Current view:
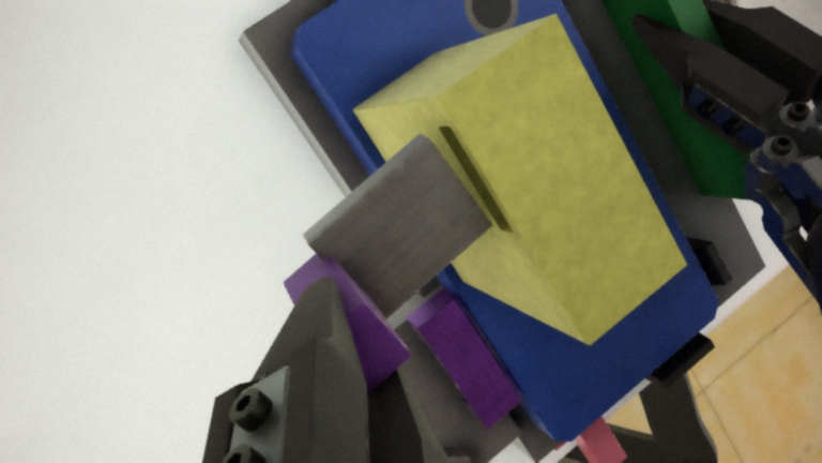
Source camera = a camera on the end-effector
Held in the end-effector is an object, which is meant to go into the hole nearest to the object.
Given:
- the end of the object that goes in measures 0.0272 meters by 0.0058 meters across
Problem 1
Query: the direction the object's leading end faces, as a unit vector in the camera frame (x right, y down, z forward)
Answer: [0.75, -0.66, 0.06]

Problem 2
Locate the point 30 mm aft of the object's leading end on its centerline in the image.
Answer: x=356, y=268

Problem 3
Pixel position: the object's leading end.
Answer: x=458, y=180

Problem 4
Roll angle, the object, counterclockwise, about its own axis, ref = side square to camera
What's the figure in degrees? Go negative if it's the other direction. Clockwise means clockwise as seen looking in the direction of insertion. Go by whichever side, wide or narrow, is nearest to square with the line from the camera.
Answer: -28

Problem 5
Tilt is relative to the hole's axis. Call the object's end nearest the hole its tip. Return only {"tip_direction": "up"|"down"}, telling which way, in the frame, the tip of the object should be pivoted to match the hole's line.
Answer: {"tip_direction": "down"}

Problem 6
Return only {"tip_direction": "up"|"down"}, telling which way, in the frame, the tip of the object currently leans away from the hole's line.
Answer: {"tip_direction": "up"}

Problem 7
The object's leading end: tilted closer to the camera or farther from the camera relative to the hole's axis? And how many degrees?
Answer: closer, 7 degrees

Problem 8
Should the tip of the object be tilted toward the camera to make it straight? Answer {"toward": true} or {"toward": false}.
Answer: {"toward": false}

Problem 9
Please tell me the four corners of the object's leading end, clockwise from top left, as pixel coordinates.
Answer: x=419, y=131, x=429, y=137, x=494, y=225, x=483, y=218

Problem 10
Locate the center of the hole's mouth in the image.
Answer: x=476, y=180

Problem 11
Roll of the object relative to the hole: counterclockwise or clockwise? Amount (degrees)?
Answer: clockwise, 11 degrees

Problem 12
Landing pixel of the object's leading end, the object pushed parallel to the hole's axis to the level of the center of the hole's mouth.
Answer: x=469, y=171

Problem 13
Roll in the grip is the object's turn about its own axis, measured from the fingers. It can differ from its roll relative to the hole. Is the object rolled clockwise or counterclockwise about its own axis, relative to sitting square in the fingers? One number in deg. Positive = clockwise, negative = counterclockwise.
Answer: -1

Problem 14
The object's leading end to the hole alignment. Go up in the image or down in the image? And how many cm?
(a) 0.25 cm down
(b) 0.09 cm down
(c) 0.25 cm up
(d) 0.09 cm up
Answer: a

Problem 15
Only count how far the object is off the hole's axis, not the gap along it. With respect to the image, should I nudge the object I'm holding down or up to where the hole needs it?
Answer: down

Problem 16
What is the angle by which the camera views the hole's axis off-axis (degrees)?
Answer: 72 degrees

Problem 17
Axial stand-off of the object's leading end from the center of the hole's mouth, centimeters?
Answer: 0.34 cm

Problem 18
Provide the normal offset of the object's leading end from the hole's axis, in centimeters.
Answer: 0.25 cm
